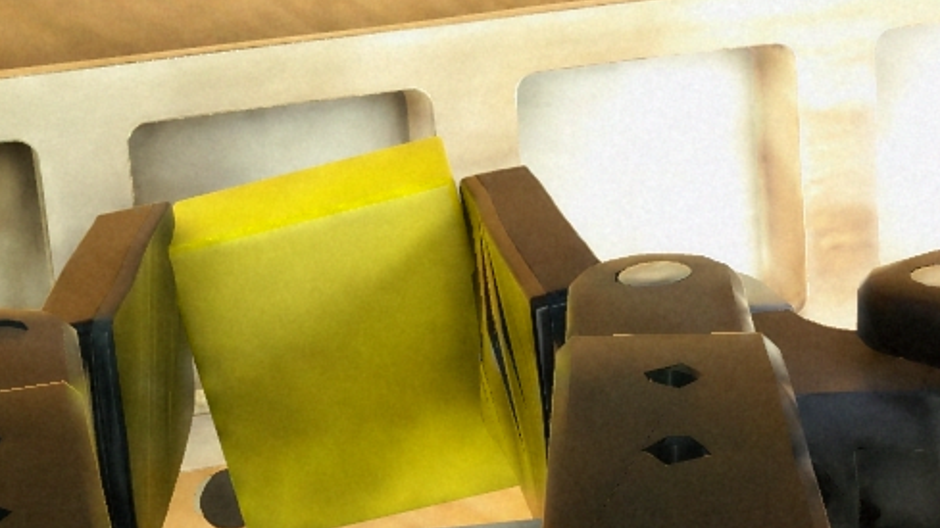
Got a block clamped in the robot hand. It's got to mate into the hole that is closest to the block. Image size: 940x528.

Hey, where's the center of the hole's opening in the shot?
(295, 252)
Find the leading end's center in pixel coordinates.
(346, 310)
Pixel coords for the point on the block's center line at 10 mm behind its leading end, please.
(349, 349)
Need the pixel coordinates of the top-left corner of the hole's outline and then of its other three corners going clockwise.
(123, 125), (429, 84), (456, 370), (161, 419)
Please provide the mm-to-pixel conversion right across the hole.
7.7
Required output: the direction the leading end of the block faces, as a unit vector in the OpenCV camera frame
[0.00, -0.28, 0.96]
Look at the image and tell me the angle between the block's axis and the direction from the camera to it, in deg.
22
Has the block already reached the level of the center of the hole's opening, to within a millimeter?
no
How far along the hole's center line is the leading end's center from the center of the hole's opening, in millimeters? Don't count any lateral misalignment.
39.5 mm
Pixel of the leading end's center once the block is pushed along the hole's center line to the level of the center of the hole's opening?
(278, 237)
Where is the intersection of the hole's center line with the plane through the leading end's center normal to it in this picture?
(367, 328)
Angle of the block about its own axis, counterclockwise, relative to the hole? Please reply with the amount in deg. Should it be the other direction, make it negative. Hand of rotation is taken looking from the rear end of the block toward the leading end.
10
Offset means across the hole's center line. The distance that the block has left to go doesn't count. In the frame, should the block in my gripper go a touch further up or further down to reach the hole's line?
down
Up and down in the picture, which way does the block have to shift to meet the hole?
Down
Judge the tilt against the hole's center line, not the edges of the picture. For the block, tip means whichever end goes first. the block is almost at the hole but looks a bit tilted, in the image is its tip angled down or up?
its tip is angled up.
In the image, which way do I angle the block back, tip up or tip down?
Tip down
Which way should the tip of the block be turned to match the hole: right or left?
Left
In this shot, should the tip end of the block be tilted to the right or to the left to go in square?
It should be tilted to the left.
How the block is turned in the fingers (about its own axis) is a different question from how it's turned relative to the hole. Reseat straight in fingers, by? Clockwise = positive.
+10°
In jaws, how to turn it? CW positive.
+10°
